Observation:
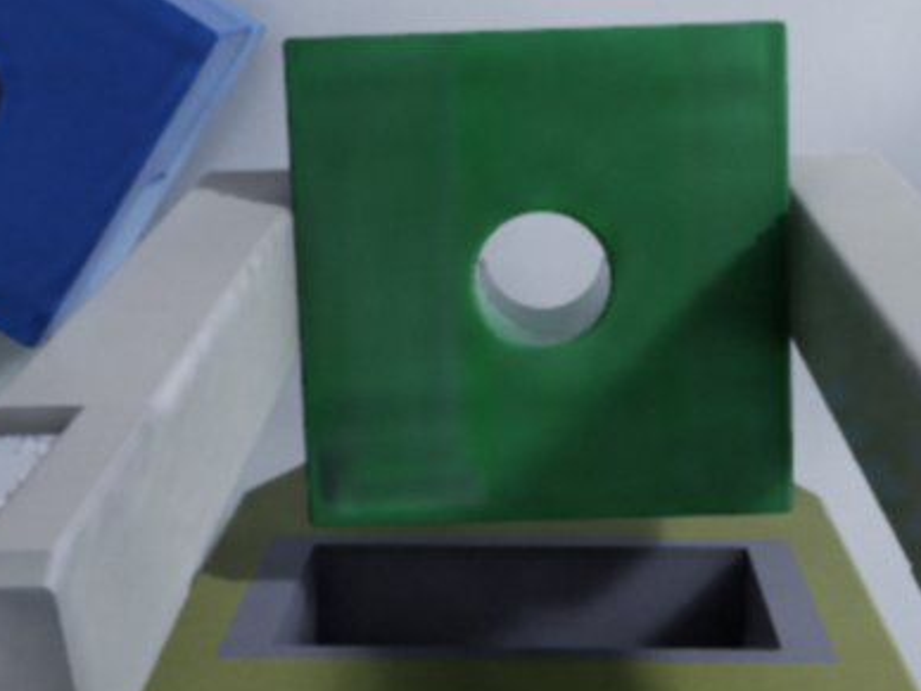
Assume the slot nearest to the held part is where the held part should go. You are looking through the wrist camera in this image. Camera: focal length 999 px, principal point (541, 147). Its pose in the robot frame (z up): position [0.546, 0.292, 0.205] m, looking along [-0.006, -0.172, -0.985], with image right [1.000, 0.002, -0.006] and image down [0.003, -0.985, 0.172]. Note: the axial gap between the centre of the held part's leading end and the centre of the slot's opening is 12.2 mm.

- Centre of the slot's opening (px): (528, 592)
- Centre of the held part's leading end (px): (550, 486)
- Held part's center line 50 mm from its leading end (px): (537, 109)
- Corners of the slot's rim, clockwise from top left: (313, 543), (747, 547), (781, 649), (271, 645)
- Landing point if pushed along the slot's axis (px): (550, 571)
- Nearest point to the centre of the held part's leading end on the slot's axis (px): (528, 505)
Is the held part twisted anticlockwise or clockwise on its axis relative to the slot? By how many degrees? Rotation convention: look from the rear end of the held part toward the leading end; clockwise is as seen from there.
0°
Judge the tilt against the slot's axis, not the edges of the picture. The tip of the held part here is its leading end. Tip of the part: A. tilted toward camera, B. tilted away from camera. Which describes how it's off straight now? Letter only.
A
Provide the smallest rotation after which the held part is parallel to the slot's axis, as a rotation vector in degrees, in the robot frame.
[5, 0, -2]
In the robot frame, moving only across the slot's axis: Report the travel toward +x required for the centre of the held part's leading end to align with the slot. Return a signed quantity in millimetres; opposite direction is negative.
-2.9
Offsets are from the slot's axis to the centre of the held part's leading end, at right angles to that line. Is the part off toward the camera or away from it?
away
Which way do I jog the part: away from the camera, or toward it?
toward
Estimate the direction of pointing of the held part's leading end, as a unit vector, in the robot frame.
[0.04, -1.00, 0.09]
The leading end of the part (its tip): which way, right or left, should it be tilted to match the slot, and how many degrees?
Left, 2°
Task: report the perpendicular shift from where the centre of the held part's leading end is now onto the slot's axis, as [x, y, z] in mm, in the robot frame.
[-2.9, 0.0, 4.7]
